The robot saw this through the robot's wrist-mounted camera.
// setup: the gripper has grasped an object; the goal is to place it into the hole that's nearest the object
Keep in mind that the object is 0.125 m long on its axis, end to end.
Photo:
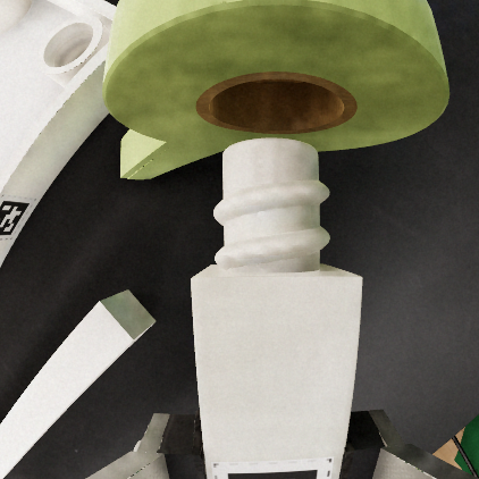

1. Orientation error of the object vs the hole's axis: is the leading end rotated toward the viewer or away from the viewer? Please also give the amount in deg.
Toward, 1°
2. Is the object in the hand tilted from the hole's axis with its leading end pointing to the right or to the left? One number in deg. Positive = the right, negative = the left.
-1
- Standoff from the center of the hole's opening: 10 mm
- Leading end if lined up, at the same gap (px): (277, 150)
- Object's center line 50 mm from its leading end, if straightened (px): (269, 374)
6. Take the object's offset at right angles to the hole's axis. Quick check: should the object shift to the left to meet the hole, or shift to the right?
It should shift to the right.
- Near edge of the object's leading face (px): (269, 136)
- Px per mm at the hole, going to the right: 4.6
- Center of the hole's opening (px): (276, 109)
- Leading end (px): (270, 150)
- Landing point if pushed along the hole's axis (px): (269, 109)
